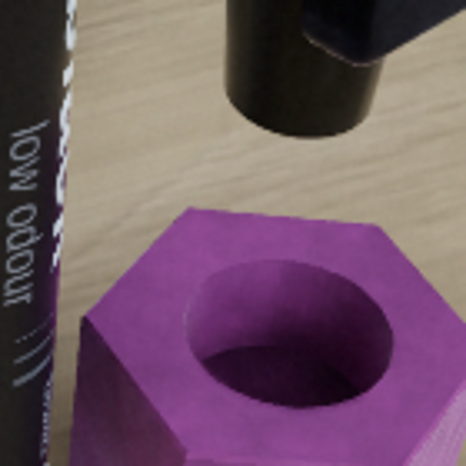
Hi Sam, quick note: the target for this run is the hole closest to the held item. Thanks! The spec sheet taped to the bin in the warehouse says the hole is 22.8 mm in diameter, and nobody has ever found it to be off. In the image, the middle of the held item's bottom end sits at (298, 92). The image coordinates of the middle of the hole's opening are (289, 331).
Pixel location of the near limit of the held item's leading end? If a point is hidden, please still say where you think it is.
(289, 139)
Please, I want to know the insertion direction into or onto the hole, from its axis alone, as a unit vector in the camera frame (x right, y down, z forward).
[-0.16, 0.64, 0.75]
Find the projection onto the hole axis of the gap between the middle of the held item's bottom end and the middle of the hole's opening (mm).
25.7 mm
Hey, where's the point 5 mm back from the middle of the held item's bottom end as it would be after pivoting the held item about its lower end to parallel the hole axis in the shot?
(305, 51)
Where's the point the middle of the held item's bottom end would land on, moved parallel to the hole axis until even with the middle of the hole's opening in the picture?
(264, 282)
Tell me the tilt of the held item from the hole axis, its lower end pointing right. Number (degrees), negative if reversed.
1
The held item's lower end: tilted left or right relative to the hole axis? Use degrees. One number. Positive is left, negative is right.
-1
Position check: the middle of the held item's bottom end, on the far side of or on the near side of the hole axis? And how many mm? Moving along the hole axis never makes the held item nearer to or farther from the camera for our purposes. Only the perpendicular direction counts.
far side, 7.0 mm
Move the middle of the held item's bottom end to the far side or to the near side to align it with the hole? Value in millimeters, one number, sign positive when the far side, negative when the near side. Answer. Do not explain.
-7.0
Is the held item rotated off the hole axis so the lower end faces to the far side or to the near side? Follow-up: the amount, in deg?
0 degrees
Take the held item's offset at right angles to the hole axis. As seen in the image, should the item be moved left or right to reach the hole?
Right
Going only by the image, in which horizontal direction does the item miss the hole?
Leftward
